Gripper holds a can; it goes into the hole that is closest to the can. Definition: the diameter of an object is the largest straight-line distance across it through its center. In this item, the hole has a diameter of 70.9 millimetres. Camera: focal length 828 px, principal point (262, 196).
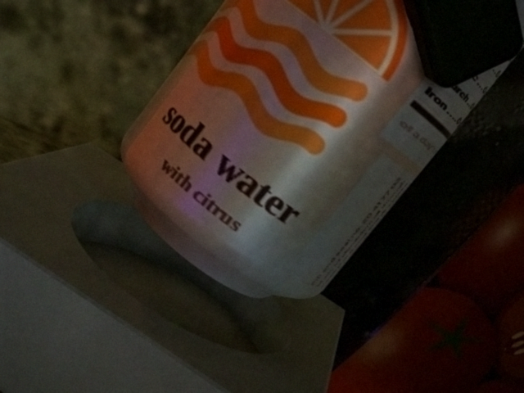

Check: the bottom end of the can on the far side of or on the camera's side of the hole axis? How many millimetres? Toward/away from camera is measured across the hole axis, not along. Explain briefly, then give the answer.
Lower end at (201, 242), hole at (185, 271)
Gap along the axis ≈ 12.6 mm
Pushed straight in, it lands at (177, 280)
Its miss has a component of 11.2 px towards the camera
Scale that way ≈ 1.25 px/mm
Offset = 11.2 / 1.25 = 9.0 mm
So: Camera's side, 9.0 mm

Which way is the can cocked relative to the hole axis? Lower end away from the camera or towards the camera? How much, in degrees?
Towards, 4°

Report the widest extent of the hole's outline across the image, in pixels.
255 px

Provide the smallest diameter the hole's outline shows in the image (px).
87 px

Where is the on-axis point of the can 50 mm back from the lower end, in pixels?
(317, 94)

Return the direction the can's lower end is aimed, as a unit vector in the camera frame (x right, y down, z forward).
[-0.61, 0.78, 0.15]
